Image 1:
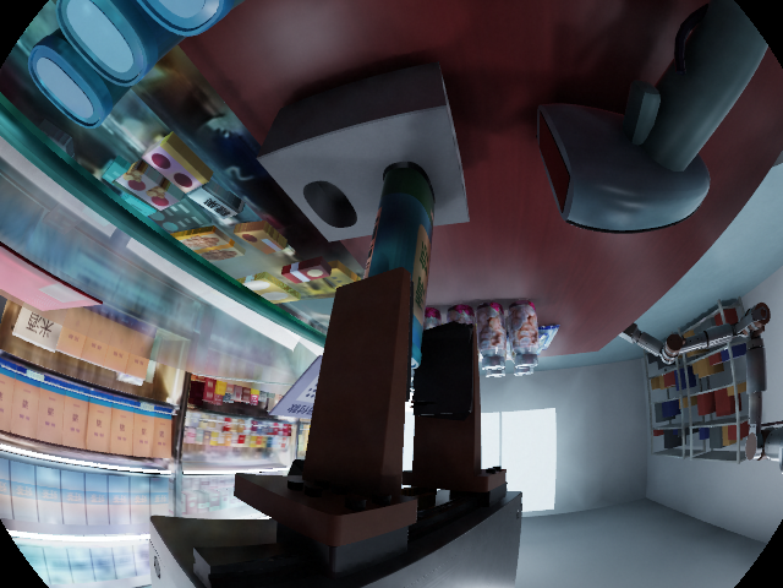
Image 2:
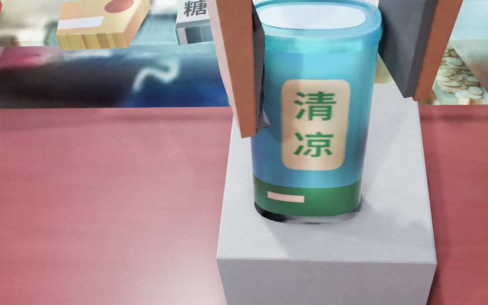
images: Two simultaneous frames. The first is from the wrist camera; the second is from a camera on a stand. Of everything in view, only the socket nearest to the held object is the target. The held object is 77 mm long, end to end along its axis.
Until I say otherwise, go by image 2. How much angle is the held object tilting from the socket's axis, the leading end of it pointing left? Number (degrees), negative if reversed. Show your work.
Leading end at (306, 194)
50 mm back along its center line: (309, 89)
If it were straight, that would be at (303, 99)
The difference has a component of 6.4 px right
At about 3.22 px/mm, that's 6.4 / 3.22 = 2.0 mm
Its back end leans asin(2.0 / 50) = 2° that way, so its leading end points left
Answer: 2

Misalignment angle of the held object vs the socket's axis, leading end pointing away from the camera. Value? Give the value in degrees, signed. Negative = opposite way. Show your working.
If it were straight, the held object would be seen about 36° from end-on
It's seen about 41° from end-on
Its back end leans 41 - 36 = 5° farther from the camera, so its leading end points closer to the camera
Answer: -5
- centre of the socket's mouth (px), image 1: (410, 191)
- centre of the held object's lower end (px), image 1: (410, 197)
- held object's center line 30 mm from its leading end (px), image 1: (403, 249)
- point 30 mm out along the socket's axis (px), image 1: (409, 242)
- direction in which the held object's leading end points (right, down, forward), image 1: [0.14, -0.91, 0.40]
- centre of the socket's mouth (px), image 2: (307, 199)
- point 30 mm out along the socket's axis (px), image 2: (306, 147)
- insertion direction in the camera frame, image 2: [0.09, 0.63, 0.77]
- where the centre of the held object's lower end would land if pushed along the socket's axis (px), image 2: (306, 199)
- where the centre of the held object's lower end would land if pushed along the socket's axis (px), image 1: (410, 191)
